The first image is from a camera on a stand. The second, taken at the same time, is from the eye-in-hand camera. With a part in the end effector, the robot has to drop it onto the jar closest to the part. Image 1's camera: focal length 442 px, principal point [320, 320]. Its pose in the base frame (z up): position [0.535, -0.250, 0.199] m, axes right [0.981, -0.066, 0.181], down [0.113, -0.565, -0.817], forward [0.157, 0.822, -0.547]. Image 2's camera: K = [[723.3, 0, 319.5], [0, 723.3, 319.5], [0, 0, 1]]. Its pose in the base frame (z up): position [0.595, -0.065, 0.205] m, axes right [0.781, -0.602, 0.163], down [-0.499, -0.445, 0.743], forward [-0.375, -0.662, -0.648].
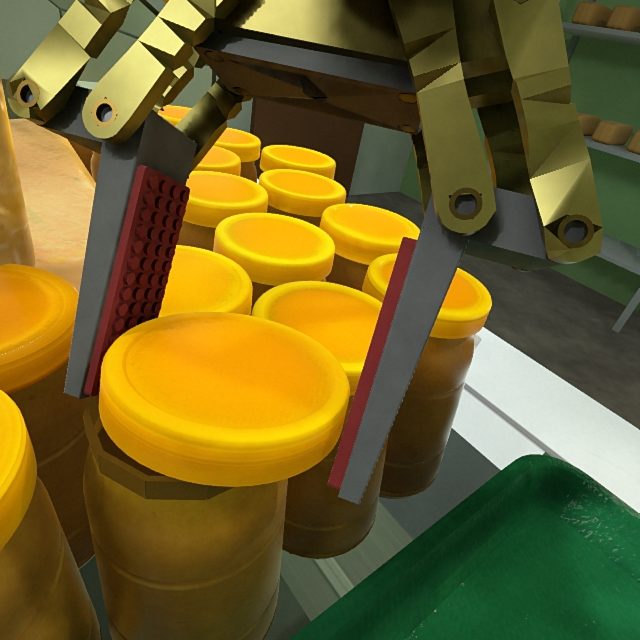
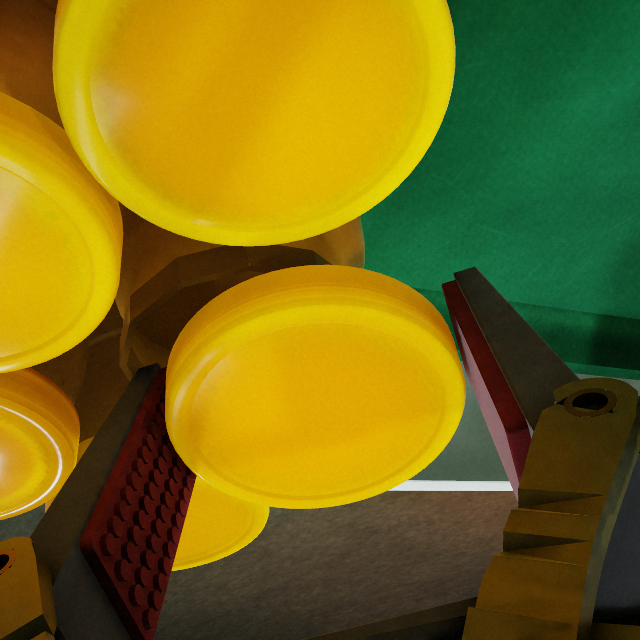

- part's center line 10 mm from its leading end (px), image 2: [318, 419]
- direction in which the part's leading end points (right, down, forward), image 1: [-0.21, 0.89, 0.40]
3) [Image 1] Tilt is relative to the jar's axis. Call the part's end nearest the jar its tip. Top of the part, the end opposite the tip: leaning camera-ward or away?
Away
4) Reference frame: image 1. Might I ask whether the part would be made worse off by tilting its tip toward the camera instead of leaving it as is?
Yes
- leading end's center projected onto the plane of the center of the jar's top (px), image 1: [226, 423]
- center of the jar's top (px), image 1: [191, 400]
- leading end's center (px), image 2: [313, 382]
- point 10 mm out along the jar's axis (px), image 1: [192, 373]
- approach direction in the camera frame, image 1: [-0.18, 0.82, 0.55]
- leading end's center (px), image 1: [229, 396]
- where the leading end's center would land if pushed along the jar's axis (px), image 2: [306, 346]
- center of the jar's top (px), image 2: [247, 356]
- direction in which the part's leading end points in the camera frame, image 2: [-0.10, -0.64, 0.76]
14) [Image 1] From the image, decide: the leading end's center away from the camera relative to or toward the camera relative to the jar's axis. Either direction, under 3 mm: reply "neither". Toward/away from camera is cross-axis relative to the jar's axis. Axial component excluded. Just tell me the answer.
toward
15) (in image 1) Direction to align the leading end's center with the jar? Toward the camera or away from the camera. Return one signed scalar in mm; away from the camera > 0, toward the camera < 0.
8.0
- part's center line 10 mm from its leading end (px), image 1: [234, 363]
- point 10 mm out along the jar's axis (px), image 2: [252, 394]
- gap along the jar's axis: 9.6 mm
